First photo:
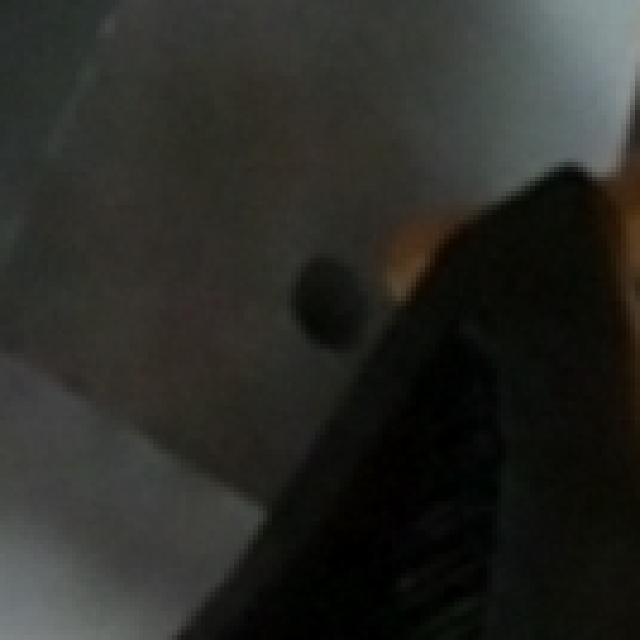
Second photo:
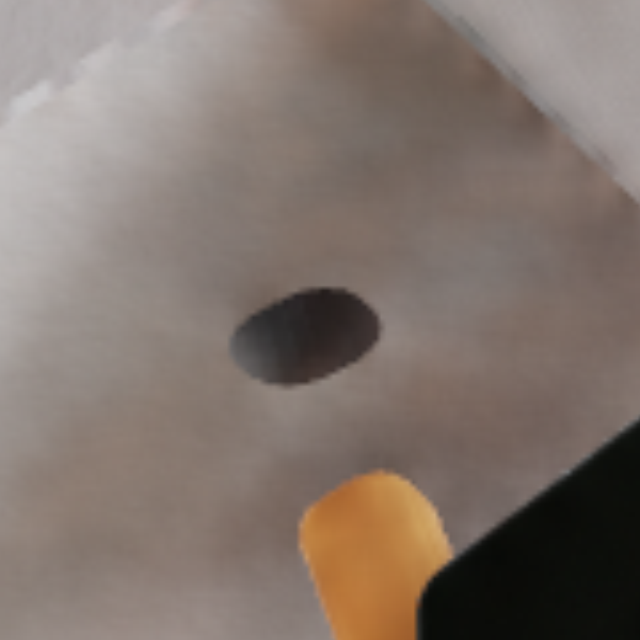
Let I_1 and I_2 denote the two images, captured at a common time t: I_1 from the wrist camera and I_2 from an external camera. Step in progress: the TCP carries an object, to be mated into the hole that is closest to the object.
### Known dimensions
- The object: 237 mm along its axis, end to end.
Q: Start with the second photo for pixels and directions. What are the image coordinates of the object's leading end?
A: (361, 510)

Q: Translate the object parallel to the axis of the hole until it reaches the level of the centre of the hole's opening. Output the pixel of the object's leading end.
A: (311, 335)

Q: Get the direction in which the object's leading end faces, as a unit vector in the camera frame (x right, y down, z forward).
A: [-0.33, -0.77, 0.55]

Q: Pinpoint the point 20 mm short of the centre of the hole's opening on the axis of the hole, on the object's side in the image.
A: (389, 635)

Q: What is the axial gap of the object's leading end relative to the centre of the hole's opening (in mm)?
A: 12.0 mm

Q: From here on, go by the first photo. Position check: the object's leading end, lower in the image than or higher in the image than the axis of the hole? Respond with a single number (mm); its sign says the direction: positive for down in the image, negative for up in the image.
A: 0.2

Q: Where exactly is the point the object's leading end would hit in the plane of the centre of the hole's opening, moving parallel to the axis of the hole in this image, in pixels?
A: (329, 305)

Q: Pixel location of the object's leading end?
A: (412, 271)

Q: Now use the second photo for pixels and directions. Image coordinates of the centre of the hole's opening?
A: (305, 338)

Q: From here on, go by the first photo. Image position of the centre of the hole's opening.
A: (331, 302)

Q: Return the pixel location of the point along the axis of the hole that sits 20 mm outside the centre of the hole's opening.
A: (474, 243)
